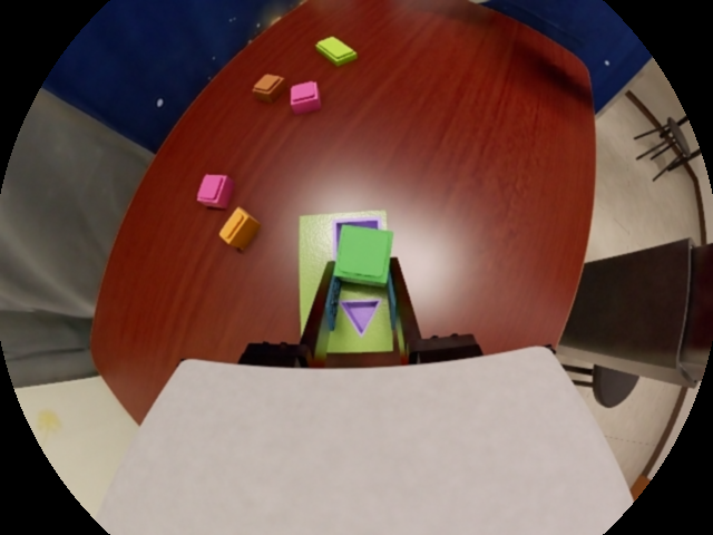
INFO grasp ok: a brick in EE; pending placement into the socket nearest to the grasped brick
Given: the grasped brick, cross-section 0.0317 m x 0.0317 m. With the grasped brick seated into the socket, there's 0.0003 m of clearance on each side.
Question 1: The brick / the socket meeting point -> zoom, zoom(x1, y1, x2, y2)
zoom(300, 200, 450, 350)
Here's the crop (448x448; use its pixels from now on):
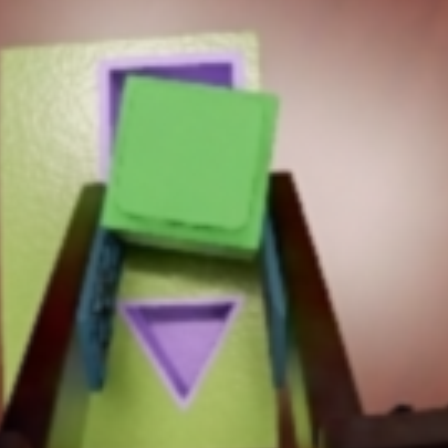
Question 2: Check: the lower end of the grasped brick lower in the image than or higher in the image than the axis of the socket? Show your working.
Lower end at [198, 188], socket at [172, 125]
Gap along the axis ≈ 1.5 mm
Pushed straight in, it lands at [198, 189]
Its miss has a component of 64.4 px down in the image
Scale that way ≈ 3.89 px/mm
Offset = 64.4 / 3.89 = 16.6 mm
Answer: lower
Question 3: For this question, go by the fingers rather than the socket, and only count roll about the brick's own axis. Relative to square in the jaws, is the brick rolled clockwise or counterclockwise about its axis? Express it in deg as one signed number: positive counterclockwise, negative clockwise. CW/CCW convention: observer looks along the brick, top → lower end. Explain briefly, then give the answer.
Across its lower end, its midline runs from [136, 179] to [261, 197]
Square in the fingers, that would run from [135, 192] to [262, 184]
So it's rolled about 12° clockwise
Answer: -12
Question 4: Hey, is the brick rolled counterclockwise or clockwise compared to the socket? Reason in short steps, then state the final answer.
Across its lower end, its midline runs from [136, 179] to [261, 197]
Matched to the socket, that would run from [135, 191] to [262, 185]
So it's rolled about 11° clockwise
Answer: clockwise
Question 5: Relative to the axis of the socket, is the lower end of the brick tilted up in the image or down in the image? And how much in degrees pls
1 degree down
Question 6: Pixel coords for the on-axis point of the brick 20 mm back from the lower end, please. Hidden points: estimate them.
[195, 175]
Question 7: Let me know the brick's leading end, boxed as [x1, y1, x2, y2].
[126, 119, 270, 261]
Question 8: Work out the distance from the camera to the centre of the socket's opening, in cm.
19.1 cm
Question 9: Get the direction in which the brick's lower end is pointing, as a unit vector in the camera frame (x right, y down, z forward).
[0.08, 0.13, 0.99]
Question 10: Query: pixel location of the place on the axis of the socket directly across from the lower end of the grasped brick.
[172, 124]
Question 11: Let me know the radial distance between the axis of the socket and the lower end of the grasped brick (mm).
17.8
